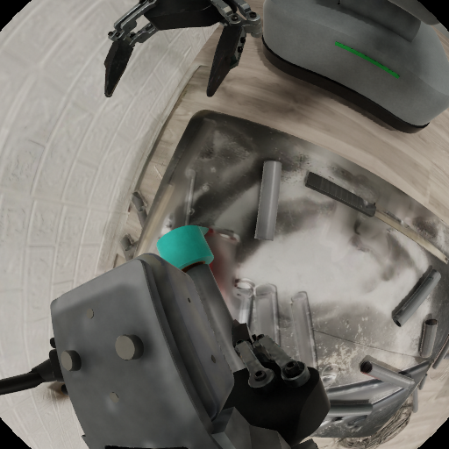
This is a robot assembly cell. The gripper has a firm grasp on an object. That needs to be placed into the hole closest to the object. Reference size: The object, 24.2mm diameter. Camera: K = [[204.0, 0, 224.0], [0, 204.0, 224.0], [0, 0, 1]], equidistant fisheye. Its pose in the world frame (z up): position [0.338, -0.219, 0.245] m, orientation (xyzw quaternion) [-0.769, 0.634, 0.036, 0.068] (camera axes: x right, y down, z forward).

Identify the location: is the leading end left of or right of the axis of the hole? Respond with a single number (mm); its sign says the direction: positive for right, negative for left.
4.3
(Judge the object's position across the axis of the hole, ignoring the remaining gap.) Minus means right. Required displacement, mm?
4.3 mm
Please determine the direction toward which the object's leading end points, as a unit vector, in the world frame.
[0.71, 0.61, -0.36]
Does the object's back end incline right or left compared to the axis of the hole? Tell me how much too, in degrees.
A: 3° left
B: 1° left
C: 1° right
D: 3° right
A
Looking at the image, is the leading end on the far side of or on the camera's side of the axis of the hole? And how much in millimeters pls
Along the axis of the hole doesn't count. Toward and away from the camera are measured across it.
Unclear from this view: somewhere between 10.0 mm to the camera's side and 7.0 mm to the far side. I'd look again from closer, or from another side.
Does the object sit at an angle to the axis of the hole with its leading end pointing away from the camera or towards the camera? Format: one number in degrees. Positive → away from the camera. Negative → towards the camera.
6
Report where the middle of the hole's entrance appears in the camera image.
(191, 268)
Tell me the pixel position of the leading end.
(197, 270)
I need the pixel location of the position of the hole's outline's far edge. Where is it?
(193, 270)
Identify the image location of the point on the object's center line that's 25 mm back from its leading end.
(207, 293)
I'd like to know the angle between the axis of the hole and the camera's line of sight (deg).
76
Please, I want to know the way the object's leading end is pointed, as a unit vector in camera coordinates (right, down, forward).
[-0.40, -0.79, 0.47]
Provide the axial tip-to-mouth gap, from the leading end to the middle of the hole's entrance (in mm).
4.1
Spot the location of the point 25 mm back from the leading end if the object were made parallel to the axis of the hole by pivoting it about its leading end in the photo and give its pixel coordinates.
(208, 293)
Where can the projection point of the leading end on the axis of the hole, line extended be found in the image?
(193, 271)
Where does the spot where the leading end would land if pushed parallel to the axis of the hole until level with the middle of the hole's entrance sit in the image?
(195, 266)
